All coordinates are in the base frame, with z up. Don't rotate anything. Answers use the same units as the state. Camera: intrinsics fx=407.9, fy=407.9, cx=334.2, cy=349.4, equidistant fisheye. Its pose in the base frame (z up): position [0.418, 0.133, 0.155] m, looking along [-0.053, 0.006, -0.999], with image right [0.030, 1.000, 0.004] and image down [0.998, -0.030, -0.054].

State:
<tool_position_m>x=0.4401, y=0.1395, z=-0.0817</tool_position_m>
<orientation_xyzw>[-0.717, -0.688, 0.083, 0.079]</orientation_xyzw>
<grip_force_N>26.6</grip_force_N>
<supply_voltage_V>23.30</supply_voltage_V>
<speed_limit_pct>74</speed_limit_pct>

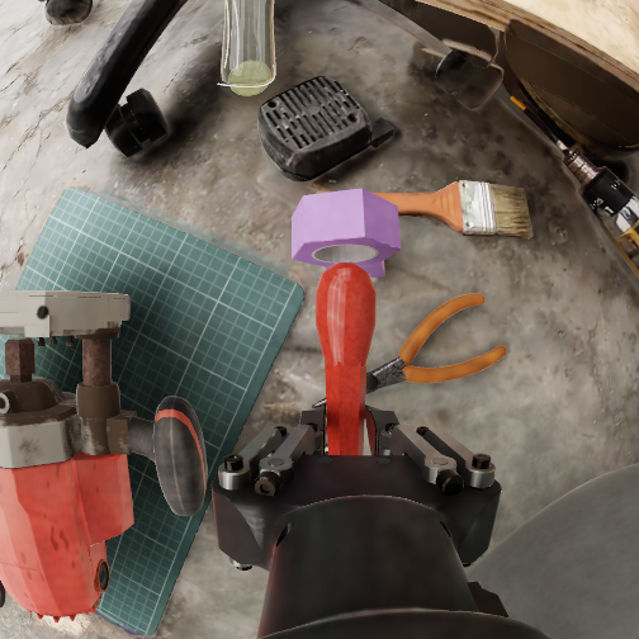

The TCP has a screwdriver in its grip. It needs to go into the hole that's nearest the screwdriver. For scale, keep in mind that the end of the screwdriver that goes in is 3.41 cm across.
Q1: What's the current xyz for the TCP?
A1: x=0.4401, y=0.1395, z=-0.0817
